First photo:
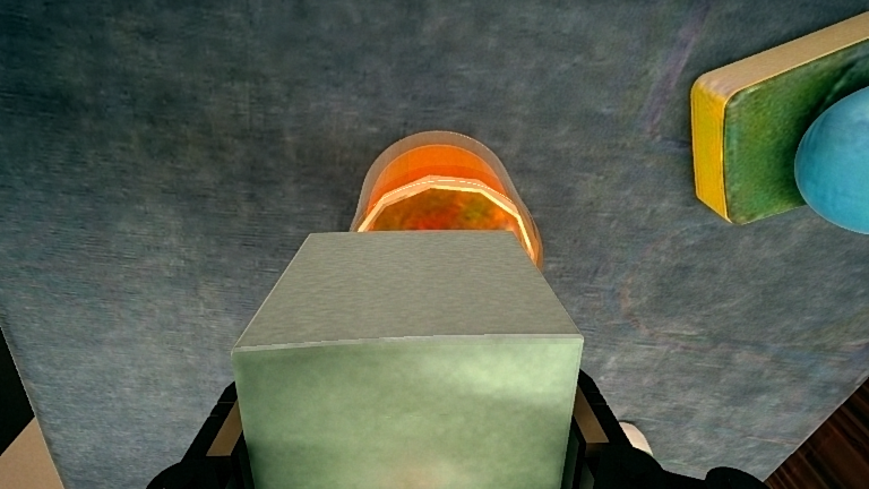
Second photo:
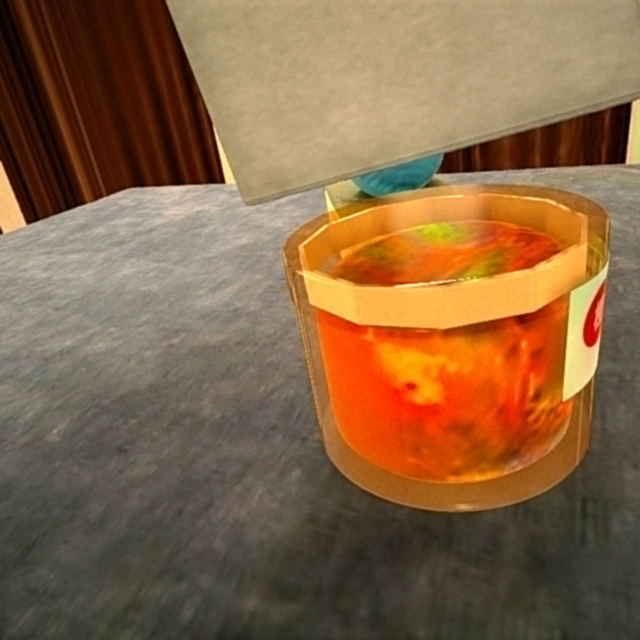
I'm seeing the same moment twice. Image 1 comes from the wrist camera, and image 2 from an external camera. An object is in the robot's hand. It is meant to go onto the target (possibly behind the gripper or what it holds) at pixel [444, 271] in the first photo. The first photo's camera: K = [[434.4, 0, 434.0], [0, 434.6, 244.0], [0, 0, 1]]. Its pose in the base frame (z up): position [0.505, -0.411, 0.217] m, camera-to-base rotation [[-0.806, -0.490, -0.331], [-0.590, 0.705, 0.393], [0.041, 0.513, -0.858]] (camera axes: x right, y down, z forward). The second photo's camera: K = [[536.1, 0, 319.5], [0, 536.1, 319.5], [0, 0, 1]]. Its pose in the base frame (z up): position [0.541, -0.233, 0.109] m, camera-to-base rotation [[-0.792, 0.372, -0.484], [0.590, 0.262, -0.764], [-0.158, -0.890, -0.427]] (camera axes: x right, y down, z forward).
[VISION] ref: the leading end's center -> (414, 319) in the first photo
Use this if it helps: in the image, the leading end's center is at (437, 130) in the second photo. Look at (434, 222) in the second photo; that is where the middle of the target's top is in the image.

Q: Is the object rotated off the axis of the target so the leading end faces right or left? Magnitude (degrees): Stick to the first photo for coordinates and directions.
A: 1° left
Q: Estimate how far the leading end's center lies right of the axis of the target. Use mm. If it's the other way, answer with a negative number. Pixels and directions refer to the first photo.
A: -13.0
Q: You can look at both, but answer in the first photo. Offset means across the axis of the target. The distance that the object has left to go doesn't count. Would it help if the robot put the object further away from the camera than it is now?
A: No
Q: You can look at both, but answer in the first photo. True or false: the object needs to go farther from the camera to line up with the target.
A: False
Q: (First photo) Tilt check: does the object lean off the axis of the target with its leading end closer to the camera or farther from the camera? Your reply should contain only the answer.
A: farther
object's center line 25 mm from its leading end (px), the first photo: (414, 359)
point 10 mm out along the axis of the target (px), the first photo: (445, 285)
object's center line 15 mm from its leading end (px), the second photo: (422, 62)
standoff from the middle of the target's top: 25.6 mm
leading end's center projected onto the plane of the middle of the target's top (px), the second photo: (444, 237)
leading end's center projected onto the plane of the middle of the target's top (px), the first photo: (414, 279)
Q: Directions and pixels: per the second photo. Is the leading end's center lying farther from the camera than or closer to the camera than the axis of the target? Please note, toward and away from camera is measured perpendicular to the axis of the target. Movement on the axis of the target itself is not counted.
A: closer
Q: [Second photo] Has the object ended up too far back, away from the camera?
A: No
